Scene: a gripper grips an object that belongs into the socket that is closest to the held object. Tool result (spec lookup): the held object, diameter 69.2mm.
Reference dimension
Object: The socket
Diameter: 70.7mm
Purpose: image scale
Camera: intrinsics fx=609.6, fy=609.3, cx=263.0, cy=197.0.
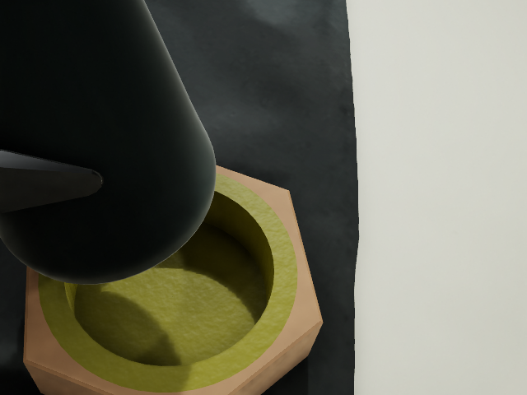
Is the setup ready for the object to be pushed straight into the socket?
No. Swing the object's top 14 degrees right and 8 degrees toward the camera, pivoting on its bottom. Shift the object 16 mm right and 14 mm toward the camera. Then guide it straight in.
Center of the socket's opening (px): [171, 265]
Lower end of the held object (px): [117, 201]
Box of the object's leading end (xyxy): [19, 131, 215, 287]
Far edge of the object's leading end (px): [116, 134]
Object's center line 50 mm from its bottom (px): [52, 78]
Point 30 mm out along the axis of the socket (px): [170, 217]
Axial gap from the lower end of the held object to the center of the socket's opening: 21 mm
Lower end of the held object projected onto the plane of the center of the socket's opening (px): [122, 235]
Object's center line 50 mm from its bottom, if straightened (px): [100, 89]
